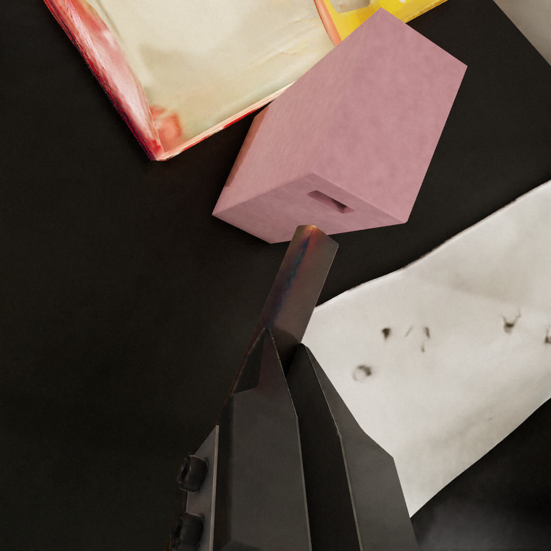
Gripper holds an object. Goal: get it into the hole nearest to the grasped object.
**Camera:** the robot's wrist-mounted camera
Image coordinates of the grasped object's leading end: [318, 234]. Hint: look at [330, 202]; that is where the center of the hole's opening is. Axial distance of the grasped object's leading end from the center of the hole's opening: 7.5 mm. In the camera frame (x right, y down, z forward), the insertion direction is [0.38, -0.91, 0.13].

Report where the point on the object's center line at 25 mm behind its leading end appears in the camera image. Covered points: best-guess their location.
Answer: [280, 328]

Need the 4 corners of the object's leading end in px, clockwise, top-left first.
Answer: [296, 224], [313, 223], [340, 244], [323, 244]

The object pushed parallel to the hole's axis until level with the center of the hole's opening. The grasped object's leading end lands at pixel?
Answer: [330, 206]

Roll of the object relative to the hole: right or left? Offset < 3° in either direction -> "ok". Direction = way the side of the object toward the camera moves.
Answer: right

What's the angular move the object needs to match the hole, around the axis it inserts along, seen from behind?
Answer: 18 degrees counterclockwise

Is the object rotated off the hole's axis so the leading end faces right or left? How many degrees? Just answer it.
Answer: 0°

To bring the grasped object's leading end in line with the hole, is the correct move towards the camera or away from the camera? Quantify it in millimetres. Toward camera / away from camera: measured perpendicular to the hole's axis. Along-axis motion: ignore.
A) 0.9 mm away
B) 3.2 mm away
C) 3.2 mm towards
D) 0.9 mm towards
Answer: C

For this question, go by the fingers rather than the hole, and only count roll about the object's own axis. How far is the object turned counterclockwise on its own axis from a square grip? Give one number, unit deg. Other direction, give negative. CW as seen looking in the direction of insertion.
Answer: -18

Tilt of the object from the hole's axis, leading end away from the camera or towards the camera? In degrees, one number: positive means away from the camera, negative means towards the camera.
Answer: 7

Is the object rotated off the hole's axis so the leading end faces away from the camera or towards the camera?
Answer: away
